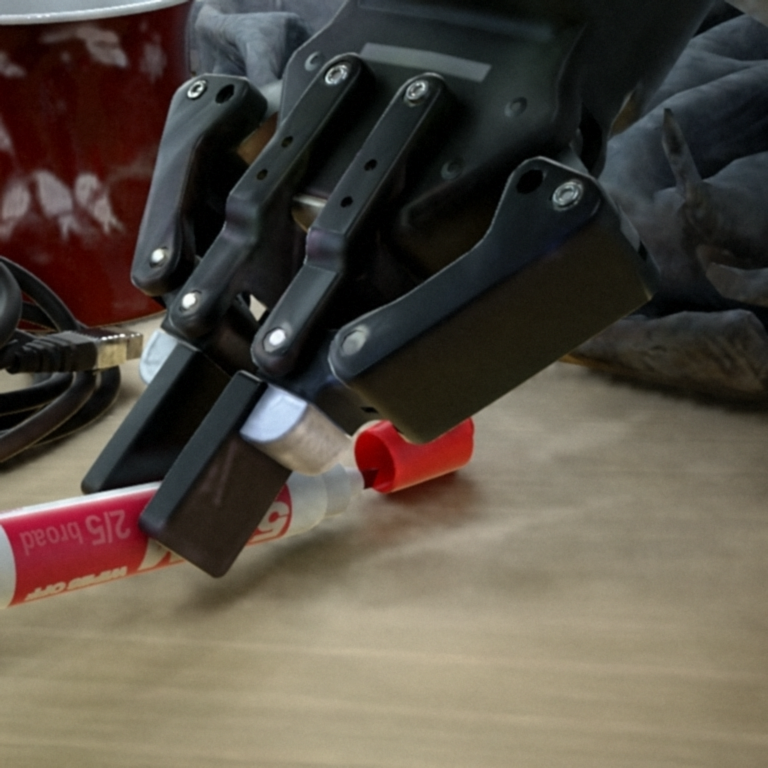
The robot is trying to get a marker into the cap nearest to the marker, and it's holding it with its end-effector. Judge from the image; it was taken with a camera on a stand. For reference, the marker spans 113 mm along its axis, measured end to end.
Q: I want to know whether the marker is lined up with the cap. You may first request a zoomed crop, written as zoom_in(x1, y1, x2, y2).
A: zoom_in(250, 390, 440, 580)
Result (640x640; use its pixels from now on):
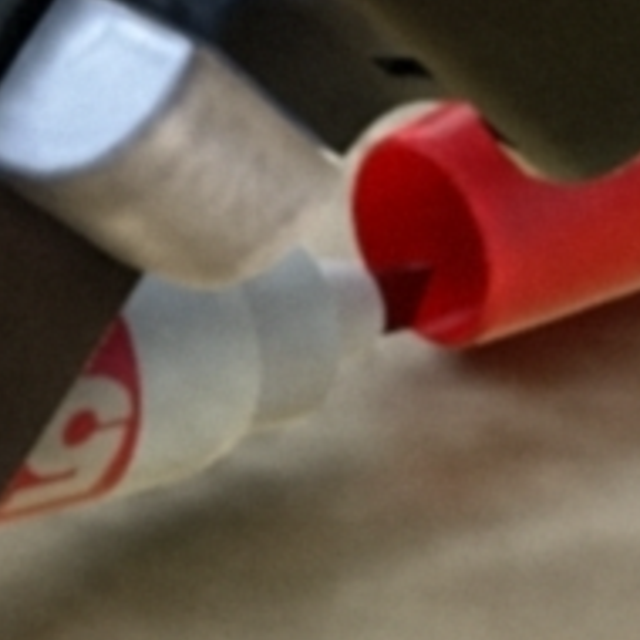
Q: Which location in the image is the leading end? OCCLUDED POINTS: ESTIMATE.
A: (424, 280)
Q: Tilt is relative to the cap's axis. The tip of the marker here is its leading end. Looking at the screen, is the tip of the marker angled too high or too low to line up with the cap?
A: Too low
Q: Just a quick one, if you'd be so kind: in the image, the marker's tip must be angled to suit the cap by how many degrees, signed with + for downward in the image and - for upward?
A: -9°
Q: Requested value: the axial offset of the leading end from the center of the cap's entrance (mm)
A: 0.9 mm
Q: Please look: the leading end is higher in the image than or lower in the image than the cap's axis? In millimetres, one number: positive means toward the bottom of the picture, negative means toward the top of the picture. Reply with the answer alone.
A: 2.4
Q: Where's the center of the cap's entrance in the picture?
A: (422, 242)
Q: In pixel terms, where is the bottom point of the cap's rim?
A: (463, 336)
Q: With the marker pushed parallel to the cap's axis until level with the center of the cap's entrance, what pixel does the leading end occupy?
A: (433, 276)
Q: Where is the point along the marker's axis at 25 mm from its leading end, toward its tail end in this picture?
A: (134, 344)
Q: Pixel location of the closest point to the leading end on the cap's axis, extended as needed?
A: (412, 246)
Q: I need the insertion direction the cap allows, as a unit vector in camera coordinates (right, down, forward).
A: [0.74, -0.29, 0.61]
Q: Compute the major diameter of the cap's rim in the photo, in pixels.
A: 203 px
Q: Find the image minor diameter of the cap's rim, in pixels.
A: 120 px
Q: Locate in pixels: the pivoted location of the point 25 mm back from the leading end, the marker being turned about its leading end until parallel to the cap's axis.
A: (138, 405)
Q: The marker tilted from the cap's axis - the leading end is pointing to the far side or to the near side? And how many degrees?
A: Far side, 4 deg
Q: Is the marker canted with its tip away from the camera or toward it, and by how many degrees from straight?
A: Tip away from the camera, 4°
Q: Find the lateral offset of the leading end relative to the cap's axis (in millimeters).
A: 2.5 mm
